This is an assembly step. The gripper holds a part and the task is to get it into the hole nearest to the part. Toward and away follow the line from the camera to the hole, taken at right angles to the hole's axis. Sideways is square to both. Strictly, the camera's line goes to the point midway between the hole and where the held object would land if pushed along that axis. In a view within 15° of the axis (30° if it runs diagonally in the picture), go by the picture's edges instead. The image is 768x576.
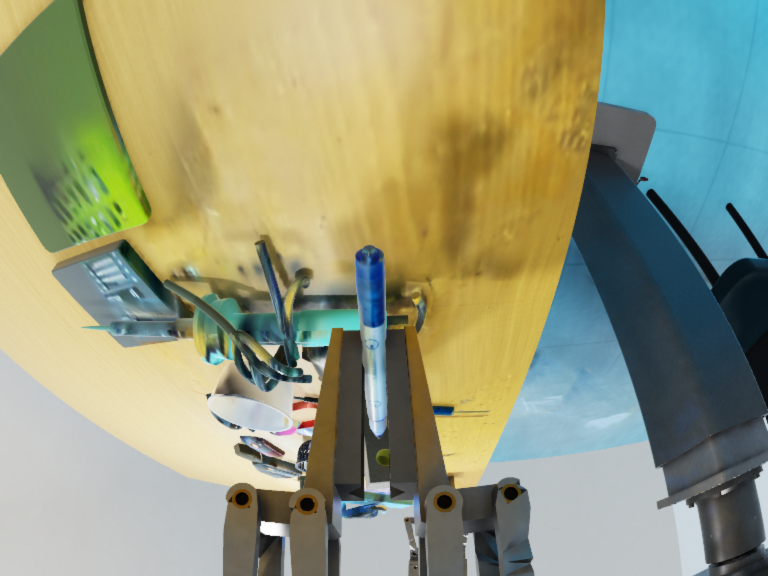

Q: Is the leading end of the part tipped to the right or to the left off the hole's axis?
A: Right
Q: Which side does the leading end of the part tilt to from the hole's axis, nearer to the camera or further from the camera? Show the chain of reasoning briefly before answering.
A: Leading end at [379, 438]
50 mm back along its center line: [376, 389]
If it were straight, that would be at [392, 403]
The difference has a component of 7.6 px further from the camera
At about 1.99 px/mm, that's 7.6 / 1.99 = 3.8 mm
Its tail end leans asin(3.8 / 50) = 4° that way, so its leading end points nearer to the camera
=> Nearer
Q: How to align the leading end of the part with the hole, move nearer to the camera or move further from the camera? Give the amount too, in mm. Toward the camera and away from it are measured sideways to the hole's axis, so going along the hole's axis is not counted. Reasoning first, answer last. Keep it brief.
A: Leading end at [379, 438], hole at [385, 457]
Gap along the axis ≈ 19.6 mm
Pushed straight in, it lands at [375, 448]
Its miss has a component of 4.8 px further from the camera
Scale that way ≈ 1.53 px/mm
Offset = 4.8 / 1.53 = 3.1 mm
=> 3.1 mm nearer
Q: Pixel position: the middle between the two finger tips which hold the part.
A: [374, 349]
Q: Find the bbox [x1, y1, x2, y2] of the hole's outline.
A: [376, 449, 393, 465]
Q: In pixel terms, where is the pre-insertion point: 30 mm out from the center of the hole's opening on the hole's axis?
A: [392, 443]
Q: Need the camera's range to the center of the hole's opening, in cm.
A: 22.5 cm
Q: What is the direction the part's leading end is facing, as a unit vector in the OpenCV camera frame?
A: [0.01, 0.77, 0.64]
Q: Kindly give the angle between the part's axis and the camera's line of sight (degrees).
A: 27
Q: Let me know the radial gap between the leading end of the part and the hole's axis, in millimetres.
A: 8.6
